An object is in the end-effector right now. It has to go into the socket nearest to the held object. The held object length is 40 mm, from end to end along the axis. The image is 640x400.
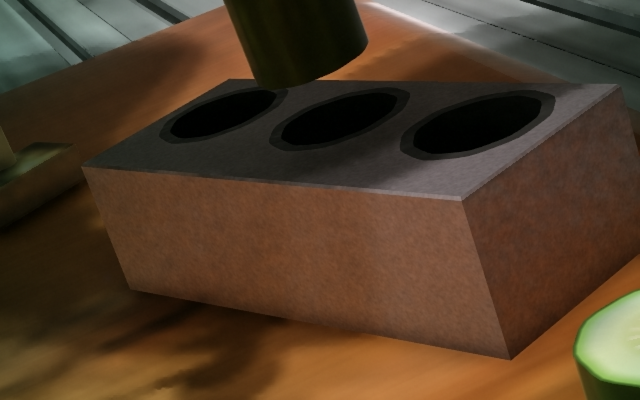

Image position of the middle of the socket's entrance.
(338, 118)
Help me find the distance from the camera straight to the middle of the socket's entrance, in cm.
36.5 cm
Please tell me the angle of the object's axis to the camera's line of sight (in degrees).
73.2
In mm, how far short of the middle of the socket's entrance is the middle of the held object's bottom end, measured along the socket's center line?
13.8 mm
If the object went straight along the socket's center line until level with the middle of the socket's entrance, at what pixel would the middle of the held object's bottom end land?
(330, 117)
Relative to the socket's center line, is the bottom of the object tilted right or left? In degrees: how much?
2.4 degrees right
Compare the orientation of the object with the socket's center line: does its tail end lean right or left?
Left
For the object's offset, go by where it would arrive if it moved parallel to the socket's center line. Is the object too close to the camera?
No.
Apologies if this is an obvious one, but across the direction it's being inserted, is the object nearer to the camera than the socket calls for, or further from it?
further
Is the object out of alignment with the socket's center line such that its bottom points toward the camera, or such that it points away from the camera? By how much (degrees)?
1.3 degrees away
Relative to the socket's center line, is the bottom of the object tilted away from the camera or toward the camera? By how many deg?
1.3 degrees away
